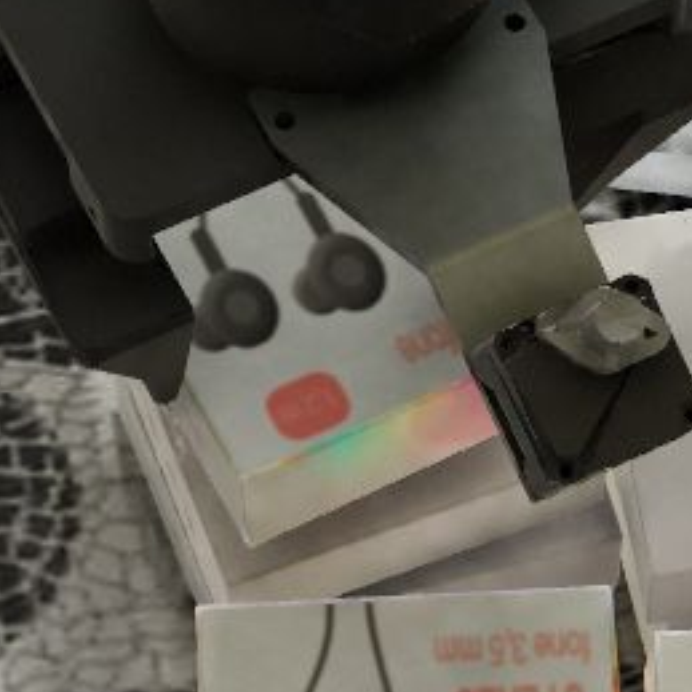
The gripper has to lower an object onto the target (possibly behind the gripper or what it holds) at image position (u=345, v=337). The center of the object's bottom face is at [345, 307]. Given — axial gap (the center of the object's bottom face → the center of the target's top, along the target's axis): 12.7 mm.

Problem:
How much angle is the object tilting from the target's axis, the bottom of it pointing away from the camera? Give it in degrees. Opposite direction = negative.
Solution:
-7
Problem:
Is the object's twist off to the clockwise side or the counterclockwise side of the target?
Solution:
counterclockwise
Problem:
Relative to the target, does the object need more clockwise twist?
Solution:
Yes.
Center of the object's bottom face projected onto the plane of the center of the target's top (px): [344, 337]
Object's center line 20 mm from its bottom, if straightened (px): [345, 258]
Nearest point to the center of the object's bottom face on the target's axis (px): [346, 307]
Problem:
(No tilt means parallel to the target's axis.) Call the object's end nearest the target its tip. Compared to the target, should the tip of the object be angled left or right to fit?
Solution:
Left.
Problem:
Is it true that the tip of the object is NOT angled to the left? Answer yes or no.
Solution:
yes
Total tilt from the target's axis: 8°
